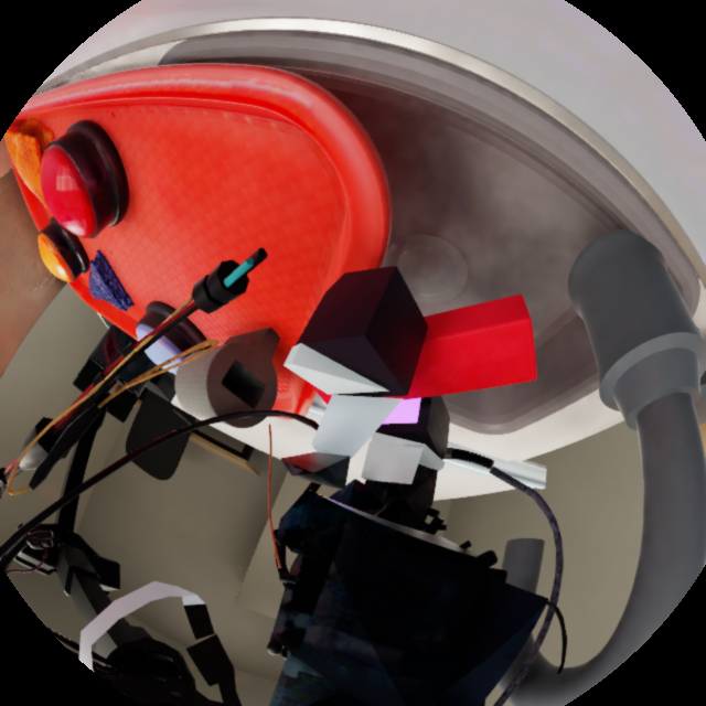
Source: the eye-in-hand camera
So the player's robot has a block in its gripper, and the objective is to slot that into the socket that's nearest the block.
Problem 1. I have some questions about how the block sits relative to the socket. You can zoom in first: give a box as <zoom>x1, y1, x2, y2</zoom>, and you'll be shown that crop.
<zoom>130, 200, 520, 590</zoom>
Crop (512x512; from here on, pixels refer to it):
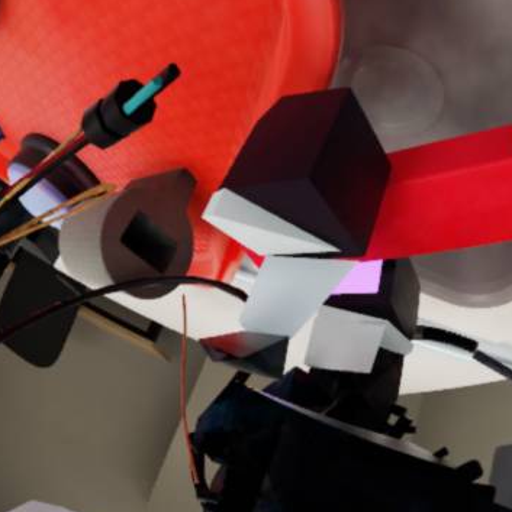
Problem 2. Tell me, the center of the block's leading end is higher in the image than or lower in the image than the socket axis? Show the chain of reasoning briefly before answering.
Leading end at [249, 232], socket at [151, 242]
Gap along the axis ≈ 60.3 mm
Pushed straight in, it lands at [149, 235]
Its miss has a component of 7.0 px toward the top of the picture
Scale that way ≈ 2.27 px/mm
Offset = 7.0 / 2.27 = 3.1 mm
=> Higher
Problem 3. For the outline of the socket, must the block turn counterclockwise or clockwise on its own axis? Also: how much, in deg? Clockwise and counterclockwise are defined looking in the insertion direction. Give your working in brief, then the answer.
Across its leading end, its midline runs from [228, 204] to [268, 257]
Matched to the socket, that would run from [226, 209] to [270, 253]
So it's rolled about 9° clockwise
=> Counterclockwise, 9 deg
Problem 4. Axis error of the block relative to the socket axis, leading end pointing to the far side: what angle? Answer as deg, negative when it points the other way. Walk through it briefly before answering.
Leading end at [249, 232]
50 mm back along its center line: [399, 205]
If it were straight, that would be at [397, 225]
The difference has a component of 4.3 px to the far side
At about 1.32 px/mm, that's 4.3 / 1.32 = 3.3 mm
Its tail end leans asin(3.3 / 50) = 4° that way, so its leading end points to the near side
=> -4
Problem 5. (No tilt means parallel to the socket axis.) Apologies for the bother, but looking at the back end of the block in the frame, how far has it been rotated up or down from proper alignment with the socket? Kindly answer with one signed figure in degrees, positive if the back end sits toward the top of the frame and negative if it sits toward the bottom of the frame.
+6°
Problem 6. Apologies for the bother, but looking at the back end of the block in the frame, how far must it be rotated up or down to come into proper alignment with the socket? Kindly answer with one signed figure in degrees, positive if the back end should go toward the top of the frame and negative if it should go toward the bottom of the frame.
-6°
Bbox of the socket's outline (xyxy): [118, 208, 180, 275]
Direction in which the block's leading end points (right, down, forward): [-0.84, 0.18, 0.52]
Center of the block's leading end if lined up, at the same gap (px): [250, 242]
